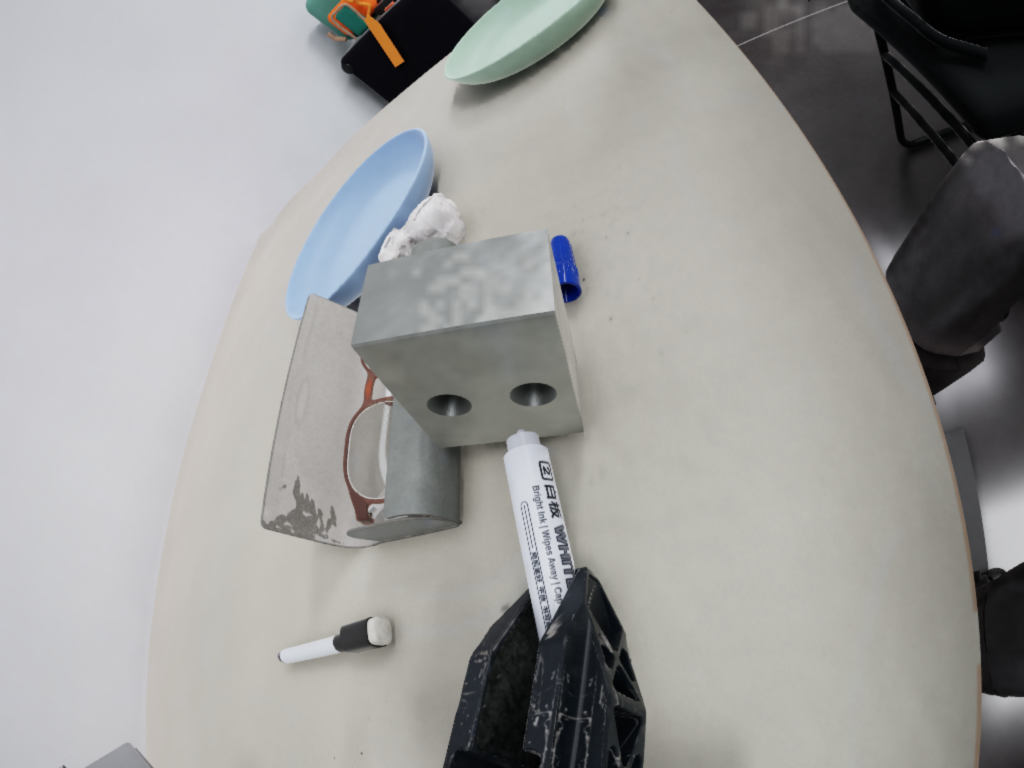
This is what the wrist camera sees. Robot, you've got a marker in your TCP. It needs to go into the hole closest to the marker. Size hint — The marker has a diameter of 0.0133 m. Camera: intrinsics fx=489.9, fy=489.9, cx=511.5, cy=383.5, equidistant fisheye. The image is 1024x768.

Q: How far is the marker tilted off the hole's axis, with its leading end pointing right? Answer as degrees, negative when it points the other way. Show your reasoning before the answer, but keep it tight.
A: Leading end at (520, 429)
50 mm back along its center line: (554, 592)
If it were straight, that would be at (524, 595)
The difference has a component of 30.2 px right
At about 3.73 px/mm, that's 30.2 / 3.73 = 8.1 mm
Its tail end leans asin(8.1 / 50) = 9° that way, so its leading end points left
=> -9
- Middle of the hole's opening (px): (533, 395)
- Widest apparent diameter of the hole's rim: 47 px
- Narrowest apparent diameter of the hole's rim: 23 px
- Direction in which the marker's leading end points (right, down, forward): [-0.18, -0.84, 0.52]
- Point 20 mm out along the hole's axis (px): (535, 453)
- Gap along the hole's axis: 11.5 mm
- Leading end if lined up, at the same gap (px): (534, 428)
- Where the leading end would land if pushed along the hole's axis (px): (519, 396)
